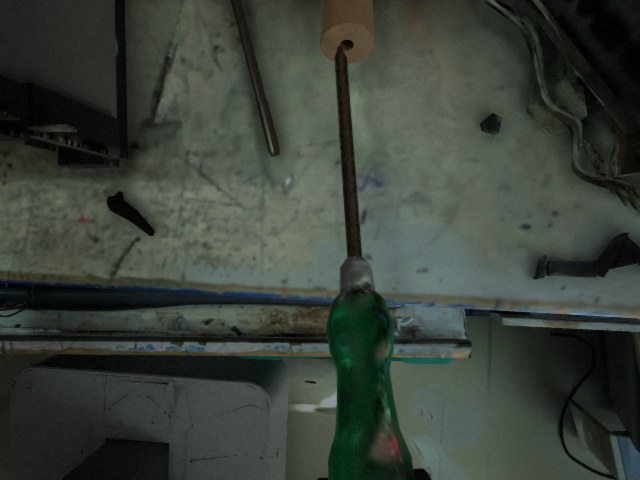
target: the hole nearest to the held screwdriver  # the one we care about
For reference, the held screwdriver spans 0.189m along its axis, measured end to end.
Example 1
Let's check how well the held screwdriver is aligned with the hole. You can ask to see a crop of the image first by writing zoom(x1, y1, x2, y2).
zoom(280, 20, 390, 130)
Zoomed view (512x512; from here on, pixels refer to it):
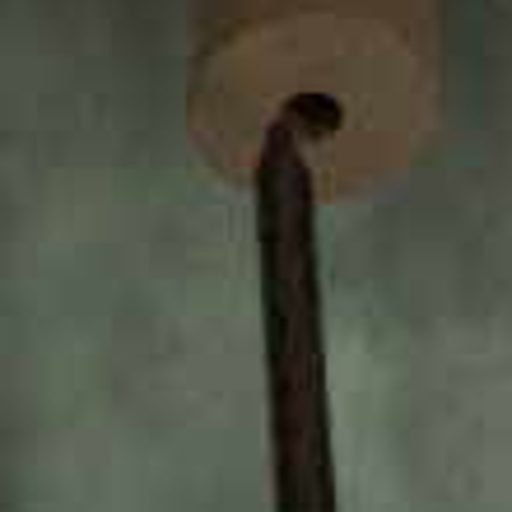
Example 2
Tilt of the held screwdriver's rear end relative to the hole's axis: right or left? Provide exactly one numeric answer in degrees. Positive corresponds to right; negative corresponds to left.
+3
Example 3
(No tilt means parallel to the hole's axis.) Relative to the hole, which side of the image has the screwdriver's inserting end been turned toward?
Left
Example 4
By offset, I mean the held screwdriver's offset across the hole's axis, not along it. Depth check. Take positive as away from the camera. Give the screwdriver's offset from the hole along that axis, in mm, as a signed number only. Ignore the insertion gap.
-4.4
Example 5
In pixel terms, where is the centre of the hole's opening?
[310, 117]
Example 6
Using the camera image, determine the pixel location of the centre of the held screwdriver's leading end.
[278, 126]
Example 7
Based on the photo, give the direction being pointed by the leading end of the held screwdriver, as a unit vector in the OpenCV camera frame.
[-0.04, -0.93, 0.38]
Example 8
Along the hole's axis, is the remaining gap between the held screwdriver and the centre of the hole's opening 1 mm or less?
No
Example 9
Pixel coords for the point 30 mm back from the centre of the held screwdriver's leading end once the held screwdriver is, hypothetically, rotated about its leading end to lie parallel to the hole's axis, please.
[277, 419]
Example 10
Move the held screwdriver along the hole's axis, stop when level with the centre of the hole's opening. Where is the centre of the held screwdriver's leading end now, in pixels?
[278, 80]
